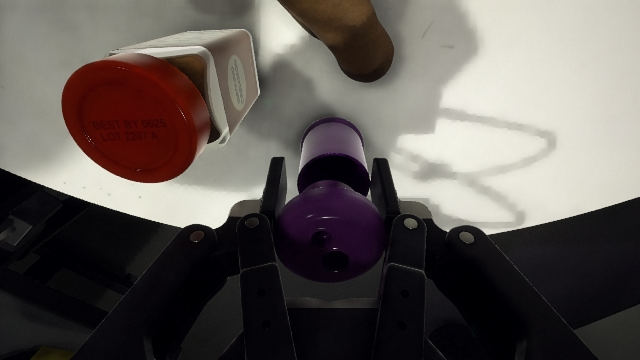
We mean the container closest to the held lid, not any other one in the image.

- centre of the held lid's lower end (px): (328, 206)
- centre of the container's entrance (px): (333, 185)
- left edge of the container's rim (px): (299, 186)
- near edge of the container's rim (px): (333, 155)
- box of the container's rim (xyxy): [300, 155, 367, 212]
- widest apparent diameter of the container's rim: 68 px
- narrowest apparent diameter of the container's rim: 57 px
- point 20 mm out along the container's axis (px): (334, 206)
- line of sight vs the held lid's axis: 37°
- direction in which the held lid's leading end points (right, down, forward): [0.00, -0.53, 0.85]
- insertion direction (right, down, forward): [0.02, -0.53, 0.85]
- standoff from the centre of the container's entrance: 32.7 mm
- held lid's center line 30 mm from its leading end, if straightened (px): (328, 252)
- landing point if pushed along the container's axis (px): (328, 171)
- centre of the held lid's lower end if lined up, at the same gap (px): (334, 221)
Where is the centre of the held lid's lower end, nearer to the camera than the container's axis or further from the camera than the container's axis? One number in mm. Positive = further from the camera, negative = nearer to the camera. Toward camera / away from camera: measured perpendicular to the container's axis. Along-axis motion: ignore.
-9.6
